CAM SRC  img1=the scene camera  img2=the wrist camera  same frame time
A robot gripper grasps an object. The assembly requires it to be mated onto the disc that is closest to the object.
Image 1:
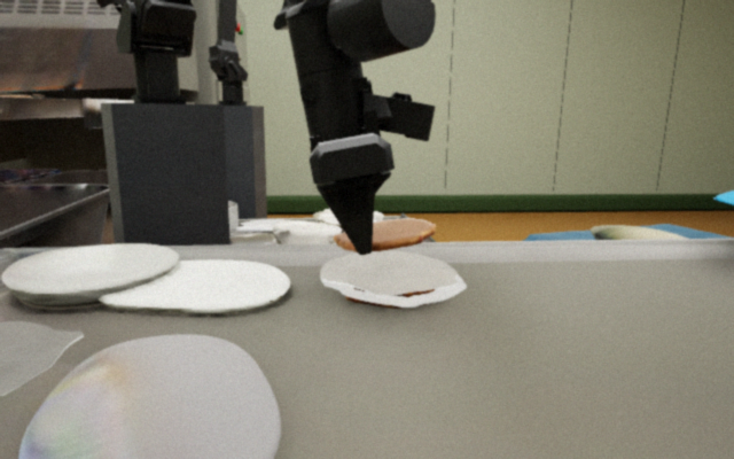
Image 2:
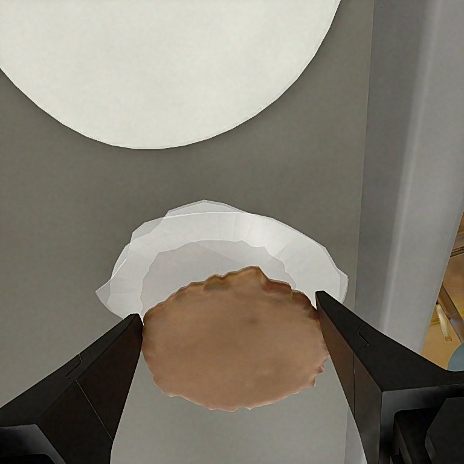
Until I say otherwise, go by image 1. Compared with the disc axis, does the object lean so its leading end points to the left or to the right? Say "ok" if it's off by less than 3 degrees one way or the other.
right
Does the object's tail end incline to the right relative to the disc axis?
no
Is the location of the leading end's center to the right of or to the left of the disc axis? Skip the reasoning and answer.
left
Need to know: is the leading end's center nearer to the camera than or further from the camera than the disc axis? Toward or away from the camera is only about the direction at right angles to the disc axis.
further
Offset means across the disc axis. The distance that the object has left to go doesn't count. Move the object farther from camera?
No
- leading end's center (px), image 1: [384, 237]
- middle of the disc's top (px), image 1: [388, 269]
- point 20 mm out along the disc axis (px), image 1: [389, 248]
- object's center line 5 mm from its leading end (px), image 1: [383, 232]
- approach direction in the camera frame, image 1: [-0.01, 0.97, 0.23]
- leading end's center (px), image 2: [233, 342]
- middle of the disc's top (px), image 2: [222, 301]
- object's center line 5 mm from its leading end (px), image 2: [232, 350]
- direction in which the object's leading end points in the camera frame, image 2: [0.01, -0.55, 0.84]
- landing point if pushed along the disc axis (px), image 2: [232, 295]
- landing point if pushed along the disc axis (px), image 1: [383, 266]
